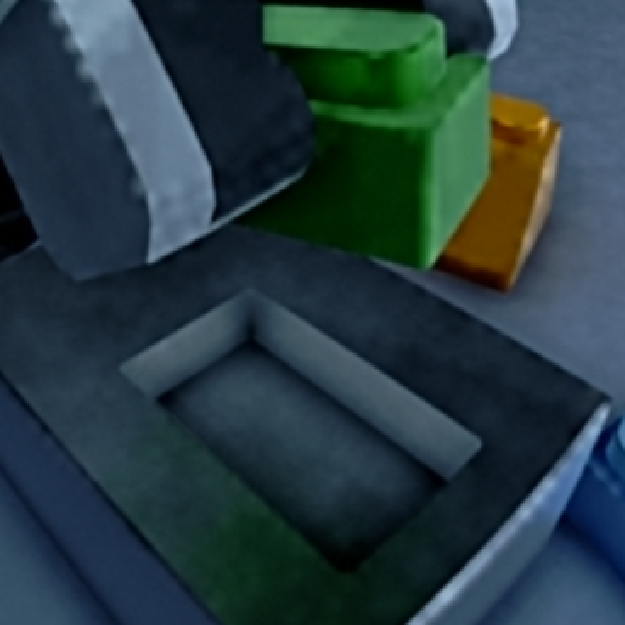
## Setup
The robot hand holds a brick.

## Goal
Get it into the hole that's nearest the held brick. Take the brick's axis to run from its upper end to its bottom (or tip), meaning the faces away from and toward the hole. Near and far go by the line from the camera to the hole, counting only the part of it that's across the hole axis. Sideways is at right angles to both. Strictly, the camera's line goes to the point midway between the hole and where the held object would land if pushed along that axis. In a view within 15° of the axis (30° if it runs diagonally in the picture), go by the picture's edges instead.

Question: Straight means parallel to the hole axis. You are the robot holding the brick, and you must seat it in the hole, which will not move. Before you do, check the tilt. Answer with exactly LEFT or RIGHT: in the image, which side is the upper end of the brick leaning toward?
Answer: LEFT
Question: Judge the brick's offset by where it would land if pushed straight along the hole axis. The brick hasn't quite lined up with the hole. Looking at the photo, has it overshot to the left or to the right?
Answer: It has overshot to the left.
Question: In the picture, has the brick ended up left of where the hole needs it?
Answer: Yes
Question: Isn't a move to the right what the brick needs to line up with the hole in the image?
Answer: Yes
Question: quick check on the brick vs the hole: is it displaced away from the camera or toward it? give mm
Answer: away from the camera, 1.8 mm
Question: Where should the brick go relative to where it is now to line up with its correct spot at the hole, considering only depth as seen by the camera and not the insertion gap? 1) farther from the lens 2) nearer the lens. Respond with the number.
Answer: 2
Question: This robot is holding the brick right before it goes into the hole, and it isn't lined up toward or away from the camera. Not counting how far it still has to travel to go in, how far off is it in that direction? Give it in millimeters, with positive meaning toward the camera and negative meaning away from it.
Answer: -1.8 mm
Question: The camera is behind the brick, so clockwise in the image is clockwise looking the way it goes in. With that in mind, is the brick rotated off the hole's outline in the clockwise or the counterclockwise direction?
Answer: It's rotated off in the counterclockwise direction.
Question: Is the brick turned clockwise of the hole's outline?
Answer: No.
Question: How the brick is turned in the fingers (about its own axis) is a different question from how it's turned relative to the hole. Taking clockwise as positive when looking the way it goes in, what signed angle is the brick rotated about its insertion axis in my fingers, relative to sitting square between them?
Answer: -13°
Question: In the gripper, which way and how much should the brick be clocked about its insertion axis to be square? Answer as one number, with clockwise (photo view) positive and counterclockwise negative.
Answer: 13°
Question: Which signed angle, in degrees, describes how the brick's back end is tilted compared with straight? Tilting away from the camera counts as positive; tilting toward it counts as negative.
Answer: +5°
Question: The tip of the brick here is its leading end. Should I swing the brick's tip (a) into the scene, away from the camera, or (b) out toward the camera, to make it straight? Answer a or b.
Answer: a
